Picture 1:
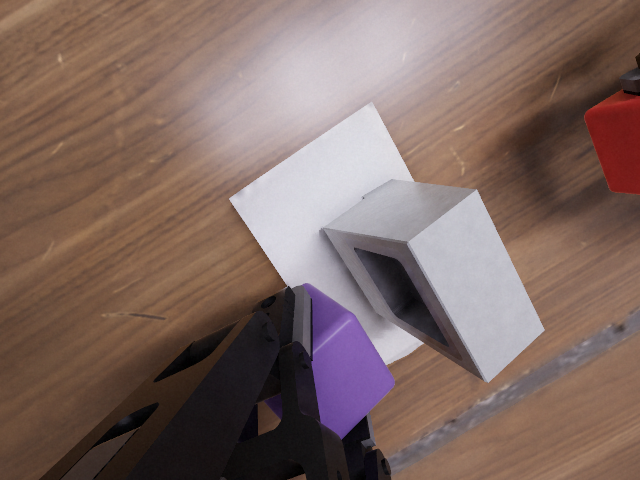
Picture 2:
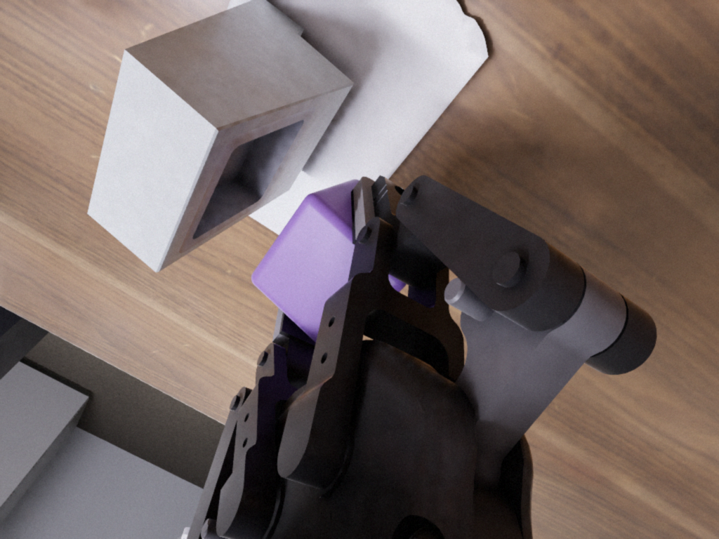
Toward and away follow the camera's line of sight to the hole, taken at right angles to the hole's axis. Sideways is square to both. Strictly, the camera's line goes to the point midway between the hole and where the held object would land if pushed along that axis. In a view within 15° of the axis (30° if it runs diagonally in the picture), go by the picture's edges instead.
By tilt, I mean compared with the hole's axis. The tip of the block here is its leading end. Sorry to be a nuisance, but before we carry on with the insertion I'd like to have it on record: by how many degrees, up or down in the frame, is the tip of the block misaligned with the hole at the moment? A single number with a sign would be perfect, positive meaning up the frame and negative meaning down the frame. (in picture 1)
+3°
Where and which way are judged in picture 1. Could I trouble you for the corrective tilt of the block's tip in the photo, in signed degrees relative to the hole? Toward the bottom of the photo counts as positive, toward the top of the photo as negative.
+3°
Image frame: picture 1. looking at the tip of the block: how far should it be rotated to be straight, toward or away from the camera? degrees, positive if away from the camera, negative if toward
-3°
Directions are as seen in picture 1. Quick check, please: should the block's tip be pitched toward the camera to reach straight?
Yes
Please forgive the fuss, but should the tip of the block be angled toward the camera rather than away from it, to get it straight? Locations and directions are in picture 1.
Yes
